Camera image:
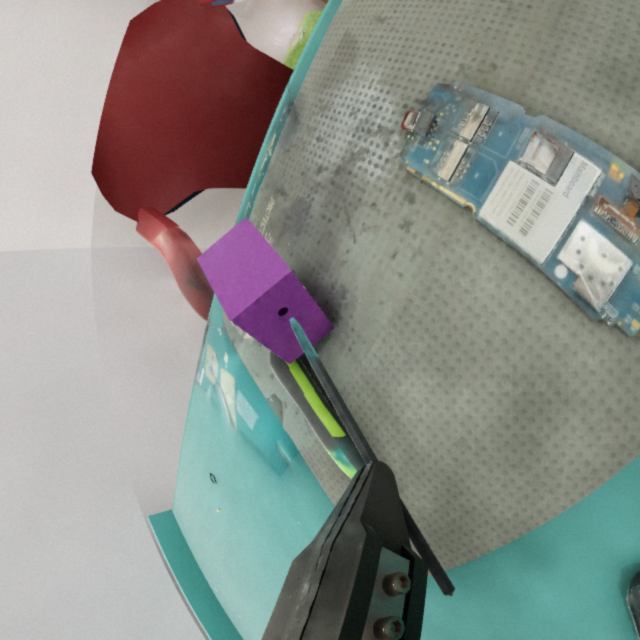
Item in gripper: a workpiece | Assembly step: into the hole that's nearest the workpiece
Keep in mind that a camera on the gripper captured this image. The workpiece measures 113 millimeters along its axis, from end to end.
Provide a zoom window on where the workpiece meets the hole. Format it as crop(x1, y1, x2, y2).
crop(230, 230, 370, 370)
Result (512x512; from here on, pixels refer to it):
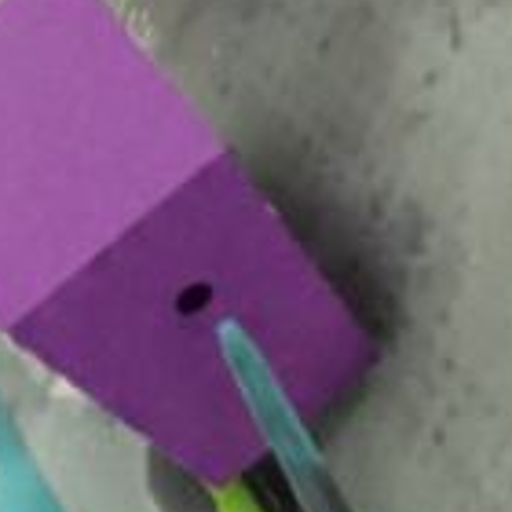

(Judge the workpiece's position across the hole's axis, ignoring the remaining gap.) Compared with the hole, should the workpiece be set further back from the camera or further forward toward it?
Further back

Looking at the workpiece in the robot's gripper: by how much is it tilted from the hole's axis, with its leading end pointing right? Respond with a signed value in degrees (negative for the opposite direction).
6

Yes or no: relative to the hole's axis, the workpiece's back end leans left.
yes

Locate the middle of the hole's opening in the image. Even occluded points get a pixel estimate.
(194, 298)

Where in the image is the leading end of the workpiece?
(226, 326)

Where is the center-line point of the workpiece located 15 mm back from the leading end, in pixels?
(285, 435)

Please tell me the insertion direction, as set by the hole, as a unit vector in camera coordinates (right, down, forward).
[-0.54, -0.66, 0.53]

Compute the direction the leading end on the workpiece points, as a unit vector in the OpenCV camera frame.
[-0.44, -0.72, 0.54]

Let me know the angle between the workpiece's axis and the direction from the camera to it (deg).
55

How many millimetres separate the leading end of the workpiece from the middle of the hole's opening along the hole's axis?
10.0 mm

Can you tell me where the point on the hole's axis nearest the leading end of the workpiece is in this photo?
(237, 357)

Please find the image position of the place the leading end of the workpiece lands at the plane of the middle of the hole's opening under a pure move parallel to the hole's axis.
(182, 267)
